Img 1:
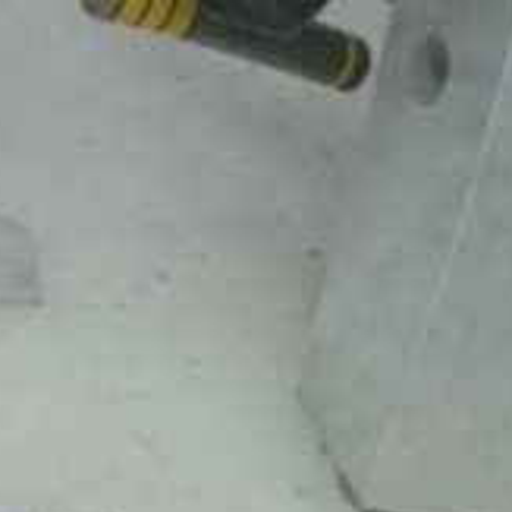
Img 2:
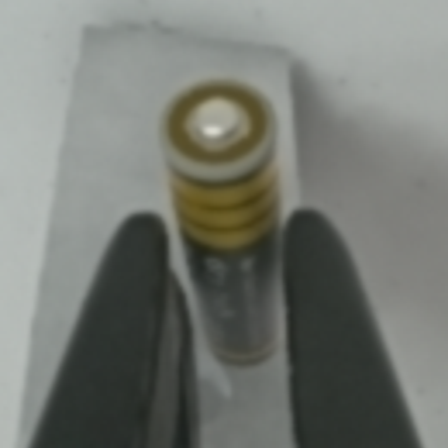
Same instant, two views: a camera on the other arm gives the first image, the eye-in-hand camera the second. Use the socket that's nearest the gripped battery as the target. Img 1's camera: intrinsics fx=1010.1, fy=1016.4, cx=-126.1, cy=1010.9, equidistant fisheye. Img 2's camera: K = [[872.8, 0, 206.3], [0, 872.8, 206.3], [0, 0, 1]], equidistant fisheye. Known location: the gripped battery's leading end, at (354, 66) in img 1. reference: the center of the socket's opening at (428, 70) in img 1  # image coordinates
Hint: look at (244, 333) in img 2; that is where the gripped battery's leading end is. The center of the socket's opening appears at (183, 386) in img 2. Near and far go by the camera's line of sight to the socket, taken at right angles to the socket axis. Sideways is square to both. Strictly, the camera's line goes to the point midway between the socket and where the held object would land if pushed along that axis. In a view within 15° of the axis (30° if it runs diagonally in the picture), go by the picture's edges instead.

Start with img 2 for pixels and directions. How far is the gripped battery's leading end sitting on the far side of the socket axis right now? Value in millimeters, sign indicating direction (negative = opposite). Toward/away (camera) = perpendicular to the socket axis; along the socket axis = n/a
4.9
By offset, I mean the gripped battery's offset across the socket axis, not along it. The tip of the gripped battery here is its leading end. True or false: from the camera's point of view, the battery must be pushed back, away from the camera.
False
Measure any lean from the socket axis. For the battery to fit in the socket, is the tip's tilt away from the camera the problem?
Yes
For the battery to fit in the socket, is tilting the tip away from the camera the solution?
No
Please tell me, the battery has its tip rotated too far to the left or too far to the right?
Too far to the right.
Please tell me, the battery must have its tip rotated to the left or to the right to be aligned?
To the left.
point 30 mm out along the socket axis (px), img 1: (233, 20)
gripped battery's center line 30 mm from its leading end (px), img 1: (180, 8)
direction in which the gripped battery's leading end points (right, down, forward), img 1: [0.96, -0.15, 0.22]
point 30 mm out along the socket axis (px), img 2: (217, 248)
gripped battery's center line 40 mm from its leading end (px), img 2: (219, 141)
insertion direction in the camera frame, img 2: [-0.14, 0.63, 0.76]
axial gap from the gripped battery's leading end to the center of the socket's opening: 8.6 mm
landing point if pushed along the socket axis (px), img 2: (233, 366)
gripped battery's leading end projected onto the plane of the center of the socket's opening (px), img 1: (405, 80)
